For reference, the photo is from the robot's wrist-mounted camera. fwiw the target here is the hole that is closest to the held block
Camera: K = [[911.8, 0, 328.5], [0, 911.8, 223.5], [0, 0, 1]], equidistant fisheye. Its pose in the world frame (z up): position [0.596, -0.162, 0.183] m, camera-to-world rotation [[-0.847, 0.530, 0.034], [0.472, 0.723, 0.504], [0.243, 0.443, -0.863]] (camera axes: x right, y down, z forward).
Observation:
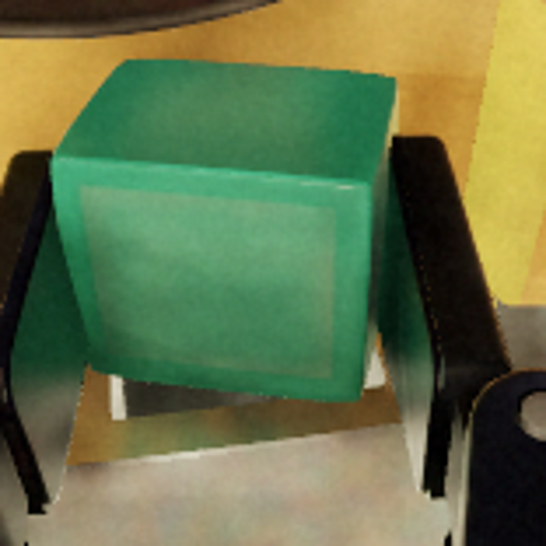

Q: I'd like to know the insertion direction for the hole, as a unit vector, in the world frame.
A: [0.50, 0.87, 0.00]
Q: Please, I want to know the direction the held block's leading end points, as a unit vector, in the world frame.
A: [0.48, 0.86, -0.17]
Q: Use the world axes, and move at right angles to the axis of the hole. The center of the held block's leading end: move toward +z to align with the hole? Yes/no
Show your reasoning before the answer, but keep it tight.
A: Move to the right ≈ -0.1 mm, along [-0.86, 0.49, 0.14]
Move further from the camera ≈ 3.3 mm, along [-0.12, 0.07, -0.99]
z: -0.1 × 0.14 + 3.3 × -0.99 = -3.3 mm
Answer: No
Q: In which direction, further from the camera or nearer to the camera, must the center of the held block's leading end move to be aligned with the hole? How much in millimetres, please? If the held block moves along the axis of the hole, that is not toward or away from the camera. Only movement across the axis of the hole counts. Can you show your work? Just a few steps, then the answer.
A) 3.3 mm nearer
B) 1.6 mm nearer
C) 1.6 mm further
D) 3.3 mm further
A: Leading end at (243, 334), hole at (243, 347)
Gap along the axis ≈ 4.4 mm
Pushed straight in, it lands at (245, 361)
Its miss has a component of 14.1 px nearer to the camera
Scale that way ≈ 4.26 px/mm
Offset = 14.1 / 4.26 = 3.3 mm
Answer: D
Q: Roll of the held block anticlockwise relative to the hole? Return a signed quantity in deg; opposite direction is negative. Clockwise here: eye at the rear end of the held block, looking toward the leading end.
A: -19
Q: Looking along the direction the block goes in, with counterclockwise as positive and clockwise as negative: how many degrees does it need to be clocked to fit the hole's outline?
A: 19°
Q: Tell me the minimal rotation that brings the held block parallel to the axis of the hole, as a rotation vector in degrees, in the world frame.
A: [8, -5, -1]
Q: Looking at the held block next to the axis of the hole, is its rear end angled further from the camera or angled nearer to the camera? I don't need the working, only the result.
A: Nearer
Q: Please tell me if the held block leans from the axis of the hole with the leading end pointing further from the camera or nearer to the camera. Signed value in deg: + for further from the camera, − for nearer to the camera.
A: 10
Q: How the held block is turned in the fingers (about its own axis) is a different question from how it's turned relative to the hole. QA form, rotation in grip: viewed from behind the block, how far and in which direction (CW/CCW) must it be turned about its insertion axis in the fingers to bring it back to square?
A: 10° CCW
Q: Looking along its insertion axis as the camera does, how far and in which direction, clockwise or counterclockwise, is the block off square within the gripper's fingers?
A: It's 10° clockwise off square in the fingers.
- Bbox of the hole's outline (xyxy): [106, 286, 399, 419]
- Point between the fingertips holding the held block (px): (230, 202)
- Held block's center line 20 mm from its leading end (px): (240, 209)
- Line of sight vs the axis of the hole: 55°
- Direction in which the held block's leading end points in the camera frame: [-0.04, 0.80, 0.60]
